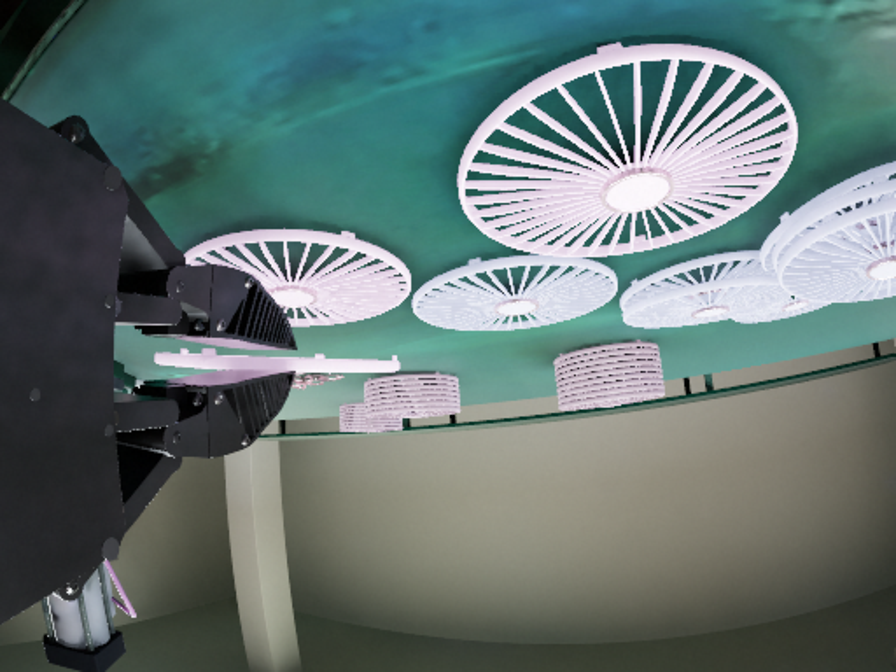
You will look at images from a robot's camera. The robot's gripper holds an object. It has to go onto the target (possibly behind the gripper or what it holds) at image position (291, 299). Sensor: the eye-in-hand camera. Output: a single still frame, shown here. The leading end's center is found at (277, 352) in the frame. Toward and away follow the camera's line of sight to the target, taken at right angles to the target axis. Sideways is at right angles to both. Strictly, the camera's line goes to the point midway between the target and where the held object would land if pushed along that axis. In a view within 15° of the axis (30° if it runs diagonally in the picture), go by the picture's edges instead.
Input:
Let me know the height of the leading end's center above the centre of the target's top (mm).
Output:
30.6 mm

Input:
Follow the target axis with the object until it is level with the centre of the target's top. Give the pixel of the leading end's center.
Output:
(278, 301)

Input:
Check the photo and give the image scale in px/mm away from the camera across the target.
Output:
0.6

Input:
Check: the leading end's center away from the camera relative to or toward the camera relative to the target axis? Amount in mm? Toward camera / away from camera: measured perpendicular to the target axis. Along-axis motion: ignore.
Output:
Can't tell exactly from this view: probably between 5.0 mm toward and 8.0 mm away. A closer look or another angle would help.

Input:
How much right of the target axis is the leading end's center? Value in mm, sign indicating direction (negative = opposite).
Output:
-7.4

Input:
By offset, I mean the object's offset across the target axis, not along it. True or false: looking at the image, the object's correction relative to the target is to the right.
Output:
True

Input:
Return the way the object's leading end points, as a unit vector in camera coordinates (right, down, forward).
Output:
[0.02, -1.00, 0.06]

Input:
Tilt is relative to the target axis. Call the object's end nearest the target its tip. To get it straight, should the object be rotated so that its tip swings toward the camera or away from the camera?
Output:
Away from the camera

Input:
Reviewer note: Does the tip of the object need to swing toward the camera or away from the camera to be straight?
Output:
The tip needs to swing 12° away from the camera.
